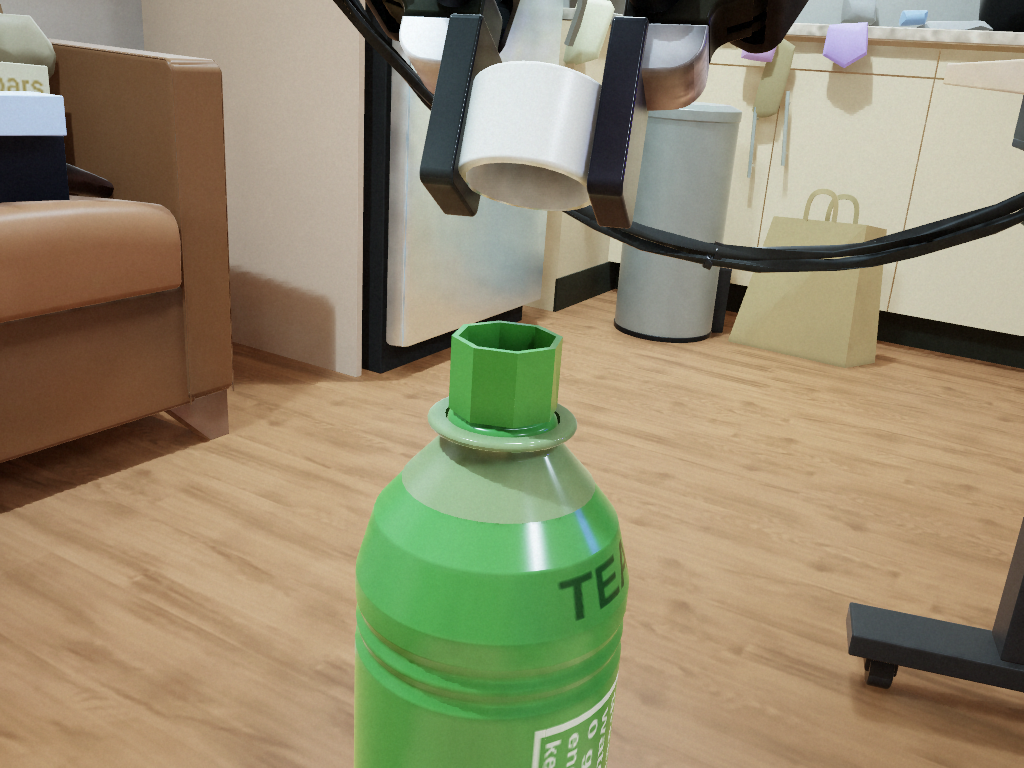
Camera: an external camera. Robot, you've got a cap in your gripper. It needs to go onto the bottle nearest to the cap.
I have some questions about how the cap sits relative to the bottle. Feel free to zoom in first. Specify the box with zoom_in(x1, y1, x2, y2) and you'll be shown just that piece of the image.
zoom_in(340, 90, 770, 520)
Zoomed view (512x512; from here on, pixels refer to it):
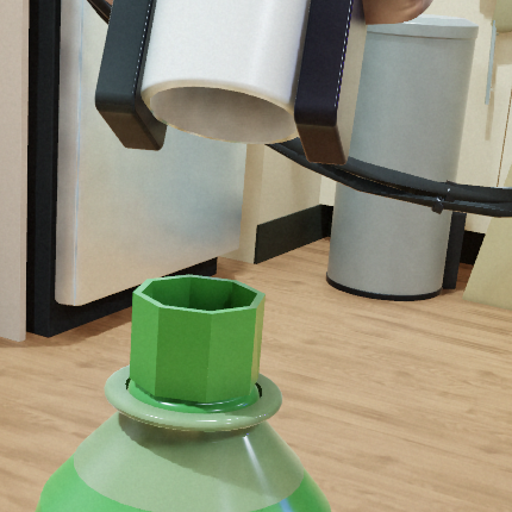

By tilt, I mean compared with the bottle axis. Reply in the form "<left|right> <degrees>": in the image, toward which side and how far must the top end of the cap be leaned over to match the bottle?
left 6

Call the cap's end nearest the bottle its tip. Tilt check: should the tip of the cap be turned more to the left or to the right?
right

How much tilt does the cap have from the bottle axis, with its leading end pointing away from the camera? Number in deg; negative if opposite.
-27

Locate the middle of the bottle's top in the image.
(199, 293)

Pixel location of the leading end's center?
(223, 115)

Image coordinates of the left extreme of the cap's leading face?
(138, 102)

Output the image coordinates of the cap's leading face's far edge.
(217, 141)

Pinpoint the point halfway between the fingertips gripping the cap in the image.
(222, 137)

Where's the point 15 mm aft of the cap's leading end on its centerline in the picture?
(237, 34)

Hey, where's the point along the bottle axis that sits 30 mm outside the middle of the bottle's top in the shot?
(210, 129)

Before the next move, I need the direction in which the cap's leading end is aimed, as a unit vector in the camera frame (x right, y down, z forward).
[-0.16, 0.98, -0.12]

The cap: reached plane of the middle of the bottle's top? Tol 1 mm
No

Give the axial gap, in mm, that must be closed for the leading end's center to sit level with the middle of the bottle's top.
32.4 mm

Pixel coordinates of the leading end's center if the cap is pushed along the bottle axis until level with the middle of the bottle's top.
(211, 294)

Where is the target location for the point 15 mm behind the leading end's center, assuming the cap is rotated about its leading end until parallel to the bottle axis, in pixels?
(229, 26)
